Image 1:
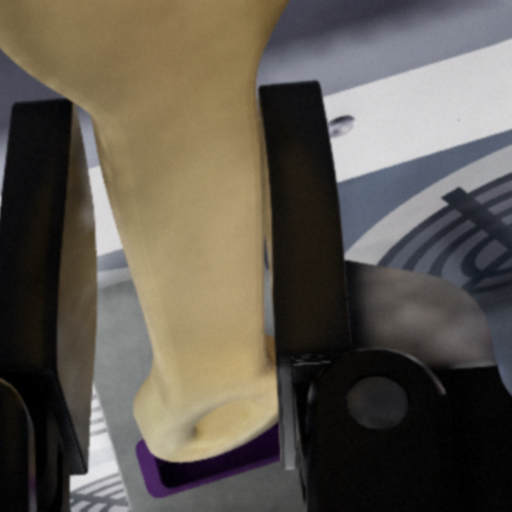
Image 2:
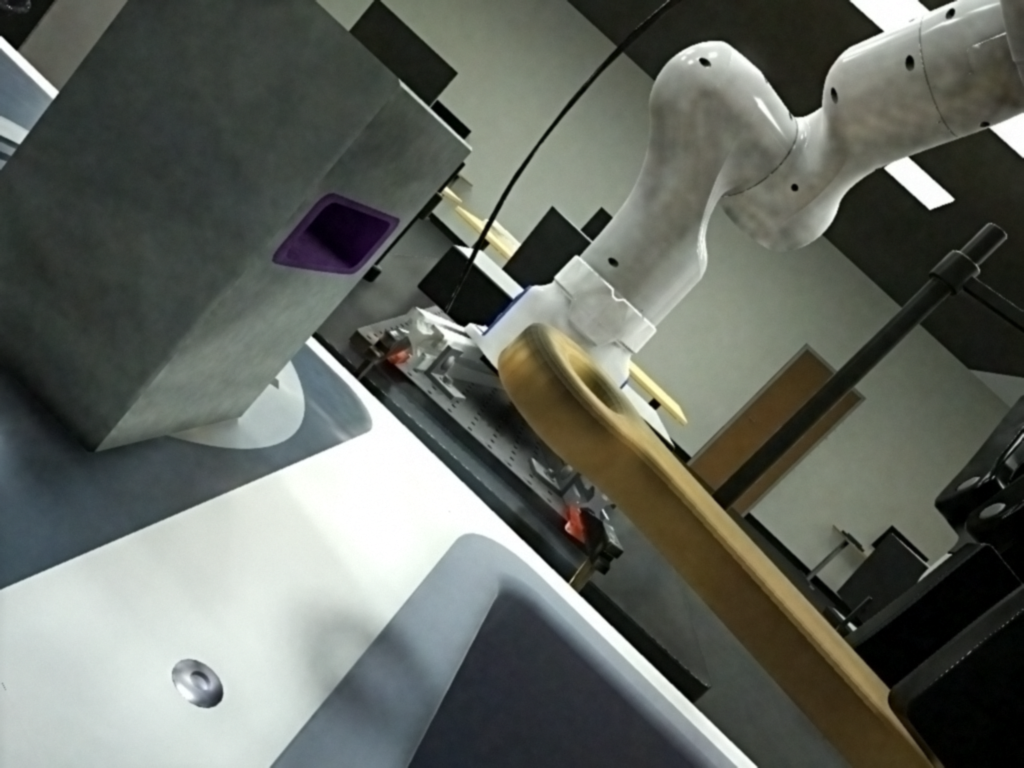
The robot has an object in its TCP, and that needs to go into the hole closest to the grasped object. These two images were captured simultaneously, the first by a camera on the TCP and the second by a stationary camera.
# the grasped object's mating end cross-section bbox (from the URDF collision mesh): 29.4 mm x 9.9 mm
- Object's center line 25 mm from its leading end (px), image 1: (212, 371)
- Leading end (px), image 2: (516, 336)
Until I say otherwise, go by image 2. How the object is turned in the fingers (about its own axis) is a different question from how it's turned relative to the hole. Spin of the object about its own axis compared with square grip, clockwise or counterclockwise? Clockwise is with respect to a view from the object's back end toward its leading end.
Counterclockwise
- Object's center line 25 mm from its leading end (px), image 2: (615, 450)
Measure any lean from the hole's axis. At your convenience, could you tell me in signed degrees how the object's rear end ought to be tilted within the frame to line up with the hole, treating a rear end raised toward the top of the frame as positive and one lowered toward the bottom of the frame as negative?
+5.1°
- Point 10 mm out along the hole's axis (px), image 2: (384, 279)
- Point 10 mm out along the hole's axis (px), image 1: (222, 429)
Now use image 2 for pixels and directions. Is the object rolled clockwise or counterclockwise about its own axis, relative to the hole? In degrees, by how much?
5.8° counterclockwise
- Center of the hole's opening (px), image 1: (224, 444)
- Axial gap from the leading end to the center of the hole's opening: 32.7 mm
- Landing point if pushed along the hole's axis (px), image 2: (377, 204)
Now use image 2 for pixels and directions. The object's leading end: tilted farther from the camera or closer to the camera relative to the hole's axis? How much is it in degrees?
0.4° closer
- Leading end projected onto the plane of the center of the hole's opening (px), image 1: (227, 481)
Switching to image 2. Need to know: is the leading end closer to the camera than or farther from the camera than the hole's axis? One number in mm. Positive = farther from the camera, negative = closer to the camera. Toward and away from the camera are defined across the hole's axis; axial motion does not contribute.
0.7
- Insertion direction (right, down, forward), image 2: [-0.72, -0.69, 0.07]
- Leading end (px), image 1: (221, 431)
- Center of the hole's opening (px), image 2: (342, 239)
